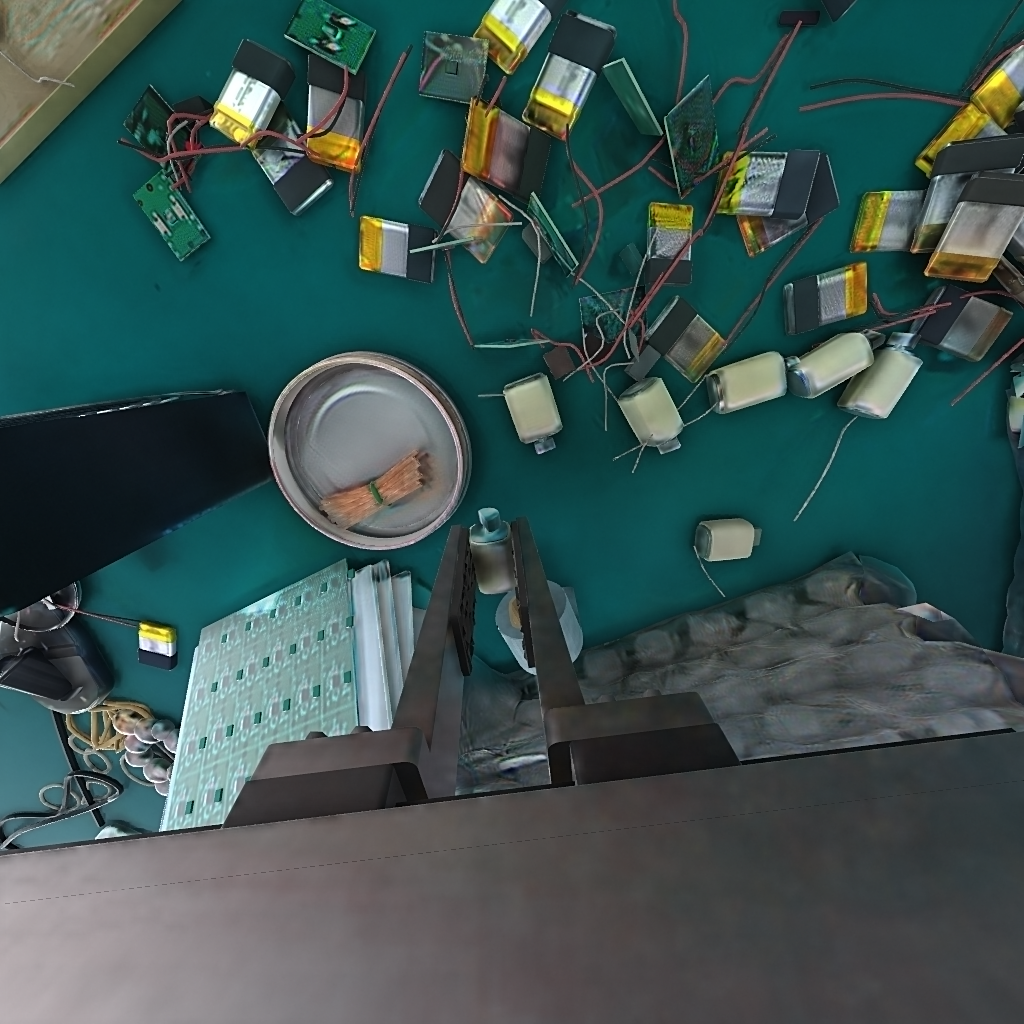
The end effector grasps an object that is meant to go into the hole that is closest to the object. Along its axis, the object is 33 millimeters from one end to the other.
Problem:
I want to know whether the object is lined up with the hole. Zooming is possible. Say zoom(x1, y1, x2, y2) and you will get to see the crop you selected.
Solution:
zoom(400, 490, 590, 680)
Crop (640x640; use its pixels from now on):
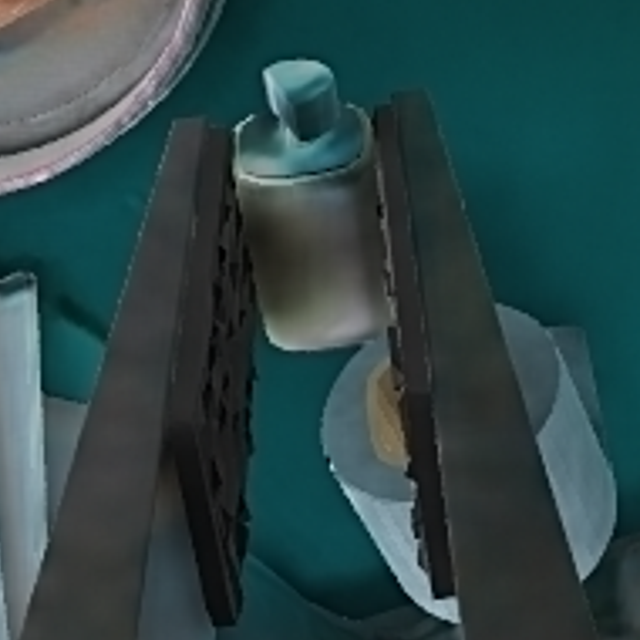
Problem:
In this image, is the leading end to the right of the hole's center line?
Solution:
No
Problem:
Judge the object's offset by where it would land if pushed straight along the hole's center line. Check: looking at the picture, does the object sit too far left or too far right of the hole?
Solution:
Too far left
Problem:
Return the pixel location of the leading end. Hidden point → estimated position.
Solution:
[331, 314]
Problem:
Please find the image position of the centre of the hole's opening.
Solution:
[438, 394]
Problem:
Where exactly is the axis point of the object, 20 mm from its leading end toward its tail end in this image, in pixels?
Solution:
[307, 177]
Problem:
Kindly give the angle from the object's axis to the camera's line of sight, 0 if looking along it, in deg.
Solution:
49
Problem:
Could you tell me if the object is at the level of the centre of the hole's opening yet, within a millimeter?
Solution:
No
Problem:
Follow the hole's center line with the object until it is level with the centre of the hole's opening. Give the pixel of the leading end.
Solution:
[395, 430]
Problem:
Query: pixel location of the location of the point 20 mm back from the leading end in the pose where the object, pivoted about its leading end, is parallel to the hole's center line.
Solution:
[263, 190]
